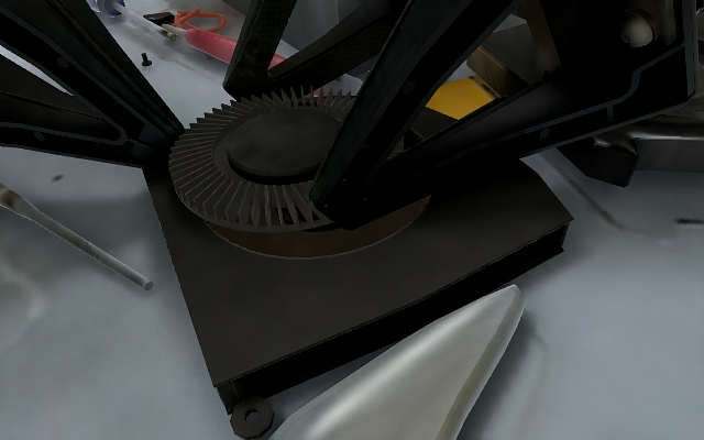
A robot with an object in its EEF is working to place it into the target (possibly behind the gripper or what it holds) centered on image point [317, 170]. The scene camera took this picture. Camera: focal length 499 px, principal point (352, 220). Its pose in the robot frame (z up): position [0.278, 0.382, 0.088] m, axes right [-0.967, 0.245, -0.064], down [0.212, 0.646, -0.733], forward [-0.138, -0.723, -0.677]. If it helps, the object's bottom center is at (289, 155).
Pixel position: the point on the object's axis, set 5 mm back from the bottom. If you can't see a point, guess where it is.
(286, 138)
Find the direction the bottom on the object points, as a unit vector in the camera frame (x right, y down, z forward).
[0.05, 0.75, 0.66]
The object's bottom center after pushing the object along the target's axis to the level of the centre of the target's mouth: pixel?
(290, 162)
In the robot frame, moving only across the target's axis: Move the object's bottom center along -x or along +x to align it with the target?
-x
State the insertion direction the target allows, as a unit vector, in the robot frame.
[0.00, 0.00, -1.00]
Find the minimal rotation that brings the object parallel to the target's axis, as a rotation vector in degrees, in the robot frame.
[-1, 1, 0]
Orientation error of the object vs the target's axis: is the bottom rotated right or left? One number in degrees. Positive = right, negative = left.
-1
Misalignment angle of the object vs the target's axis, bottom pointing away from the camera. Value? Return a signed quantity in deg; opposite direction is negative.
-1
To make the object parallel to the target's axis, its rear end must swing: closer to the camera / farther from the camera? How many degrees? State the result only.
closer, 1°
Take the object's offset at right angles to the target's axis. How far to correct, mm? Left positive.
-6 mm
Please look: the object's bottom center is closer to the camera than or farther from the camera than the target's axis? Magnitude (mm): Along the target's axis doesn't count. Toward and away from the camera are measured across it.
farther, 5 mm
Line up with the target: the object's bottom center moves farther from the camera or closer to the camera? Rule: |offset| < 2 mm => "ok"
closer
